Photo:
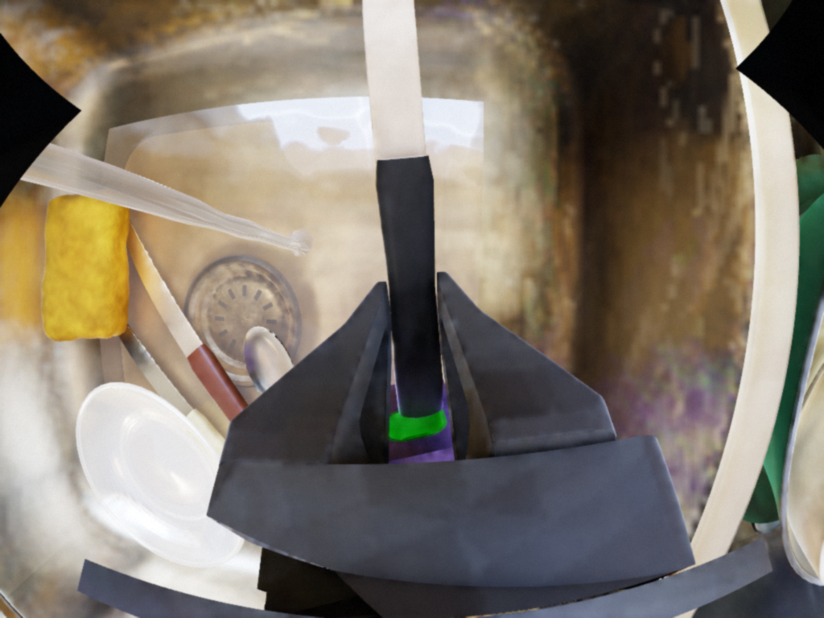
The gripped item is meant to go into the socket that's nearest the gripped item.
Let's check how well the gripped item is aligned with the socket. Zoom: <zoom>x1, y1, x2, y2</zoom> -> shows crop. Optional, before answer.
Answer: <zoom>270, 280, 500, 510</zoom>
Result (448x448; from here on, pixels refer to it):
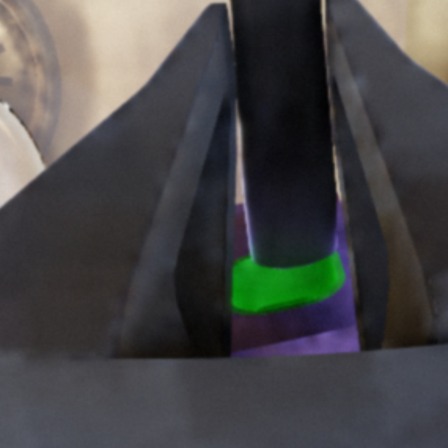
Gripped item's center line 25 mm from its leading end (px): [287, 160]
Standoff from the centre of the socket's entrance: 2 mm

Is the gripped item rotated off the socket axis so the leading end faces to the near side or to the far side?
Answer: Far side
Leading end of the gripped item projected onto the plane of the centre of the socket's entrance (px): [295, 263]
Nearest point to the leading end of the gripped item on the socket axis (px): [279, 271]

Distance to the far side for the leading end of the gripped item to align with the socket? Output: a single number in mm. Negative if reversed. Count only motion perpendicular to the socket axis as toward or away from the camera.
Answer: -3

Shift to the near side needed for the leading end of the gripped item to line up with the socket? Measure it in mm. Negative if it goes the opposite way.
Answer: 3
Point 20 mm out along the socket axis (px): [264, 202]
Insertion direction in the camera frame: [0.15, 0.86, 0.48]
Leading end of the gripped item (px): [294, 257]

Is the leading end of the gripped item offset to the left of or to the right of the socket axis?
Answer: Right
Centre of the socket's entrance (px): [280, 277]

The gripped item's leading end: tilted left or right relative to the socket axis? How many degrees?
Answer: Left, 4.7 degrees

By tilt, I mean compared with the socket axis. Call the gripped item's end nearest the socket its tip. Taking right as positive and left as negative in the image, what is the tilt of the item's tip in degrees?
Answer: -4.7°
